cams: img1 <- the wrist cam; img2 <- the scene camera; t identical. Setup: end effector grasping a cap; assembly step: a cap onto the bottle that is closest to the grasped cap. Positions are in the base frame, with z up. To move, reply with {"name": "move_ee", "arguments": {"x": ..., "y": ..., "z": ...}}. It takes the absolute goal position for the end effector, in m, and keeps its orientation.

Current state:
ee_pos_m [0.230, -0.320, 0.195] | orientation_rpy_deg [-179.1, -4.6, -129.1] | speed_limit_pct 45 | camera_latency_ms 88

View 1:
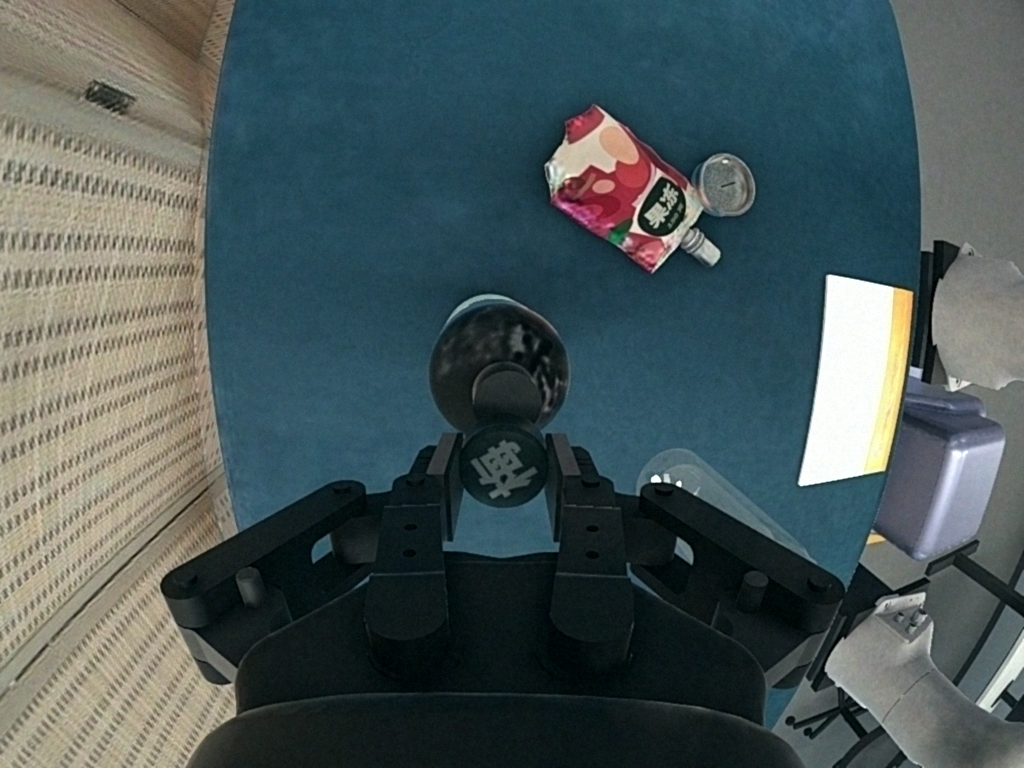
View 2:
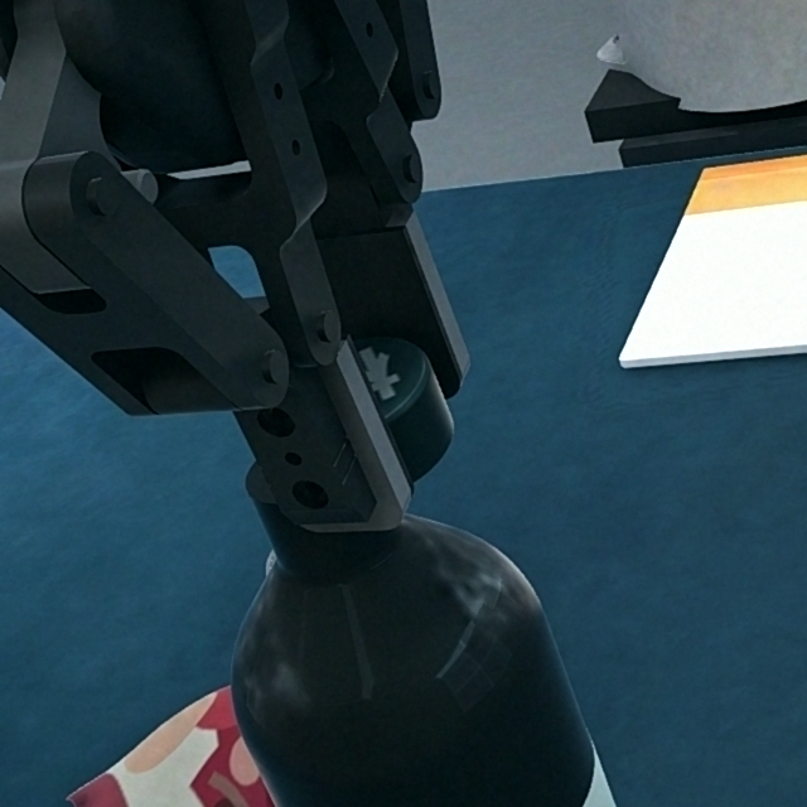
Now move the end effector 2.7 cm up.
{"name": "move_ee", "arguments": {"x": 0.230, "y": -0.320, "z": 0.222}}
